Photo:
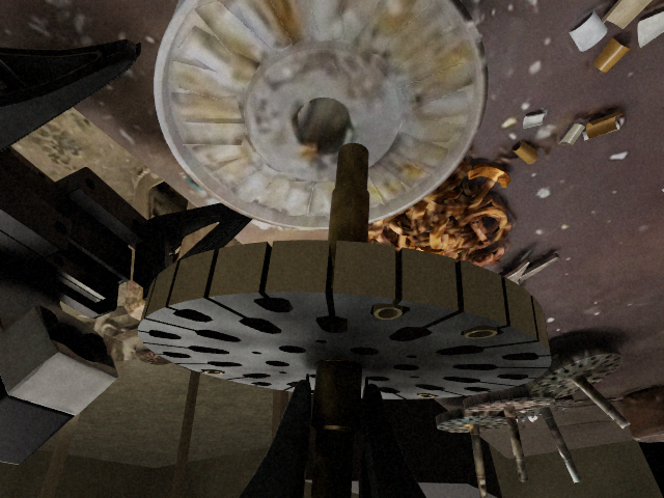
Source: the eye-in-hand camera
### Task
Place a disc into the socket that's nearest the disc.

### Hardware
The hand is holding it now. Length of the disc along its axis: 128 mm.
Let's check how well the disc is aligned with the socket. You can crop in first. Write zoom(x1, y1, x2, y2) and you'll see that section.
zoom(240, 60, 430, 250)
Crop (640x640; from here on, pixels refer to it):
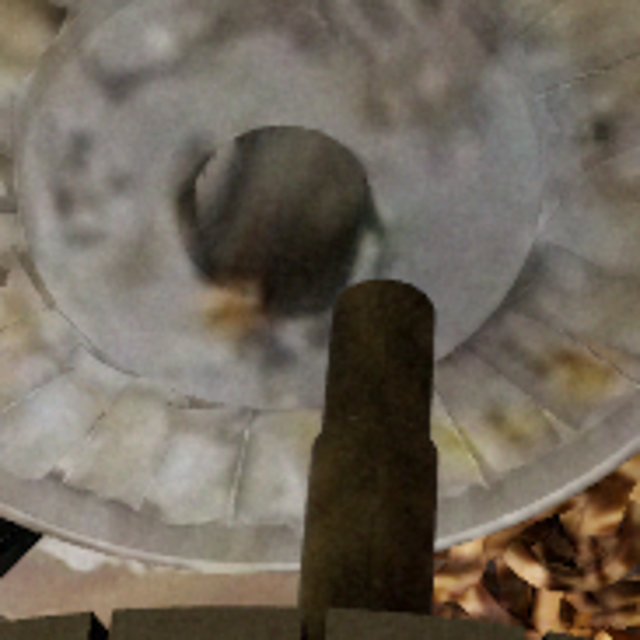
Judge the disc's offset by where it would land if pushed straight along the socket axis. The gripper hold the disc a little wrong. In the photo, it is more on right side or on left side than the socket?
Right side
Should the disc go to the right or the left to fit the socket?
It should go to the left.
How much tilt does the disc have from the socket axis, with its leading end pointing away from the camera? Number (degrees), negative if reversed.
-9
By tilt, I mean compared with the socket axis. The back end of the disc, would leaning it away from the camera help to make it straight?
No
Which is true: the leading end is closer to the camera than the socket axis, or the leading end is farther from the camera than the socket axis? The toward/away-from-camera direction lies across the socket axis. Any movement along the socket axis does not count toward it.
Farther
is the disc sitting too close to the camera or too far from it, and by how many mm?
too far from the camera, 11 mm
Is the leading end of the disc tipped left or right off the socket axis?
Right
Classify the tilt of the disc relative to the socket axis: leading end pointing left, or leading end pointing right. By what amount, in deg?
8° right
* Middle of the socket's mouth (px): [282, 219]
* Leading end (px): [384, 313]
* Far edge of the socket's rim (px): [292, 300]
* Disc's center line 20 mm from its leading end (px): [375, 442]
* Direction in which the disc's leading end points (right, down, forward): [0.07, -0.88, 0.47]
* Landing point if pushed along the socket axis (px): [380, 282]
